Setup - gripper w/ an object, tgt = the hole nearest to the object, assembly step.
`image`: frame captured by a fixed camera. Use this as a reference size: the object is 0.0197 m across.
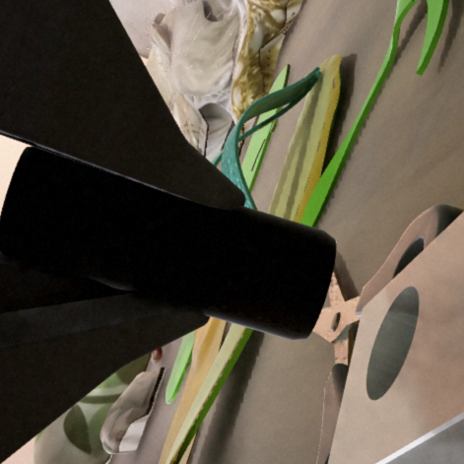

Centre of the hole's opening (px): (391, 342)
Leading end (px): (318, 288)
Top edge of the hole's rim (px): (412, 286)
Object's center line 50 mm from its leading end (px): (37, 205)
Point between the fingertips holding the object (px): (201, 250)
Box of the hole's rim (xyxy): [366, 286, 419, 400]
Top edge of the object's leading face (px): (334, 235)
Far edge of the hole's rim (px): (376, 336)
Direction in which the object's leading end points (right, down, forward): [0.95, 0.28, 0.11]
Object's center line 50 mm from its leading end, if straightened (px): (42, 186)
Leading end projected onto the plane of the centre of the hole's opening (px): (404, 320)
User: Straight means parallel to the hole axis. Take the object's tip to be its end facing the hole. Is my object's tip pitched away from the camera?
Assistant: No.
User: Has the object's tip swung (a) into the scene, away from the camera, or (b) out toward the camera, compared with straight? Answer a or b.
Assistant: b
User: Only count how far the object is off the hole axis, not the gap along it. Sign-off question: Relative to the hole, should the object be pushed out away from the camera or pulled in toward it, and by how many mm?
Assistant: Out away from the camera, 2.3 mm
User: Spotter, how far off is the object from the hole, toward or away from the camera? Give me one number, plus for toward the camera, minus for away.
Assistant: +2.3 mm
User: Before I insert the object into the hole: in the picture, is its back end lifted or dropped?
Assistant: Dropped
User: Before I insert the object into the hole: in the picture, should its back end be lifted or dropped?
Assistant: Lifted
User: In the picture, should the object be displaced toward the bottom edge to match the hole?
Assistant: Yes
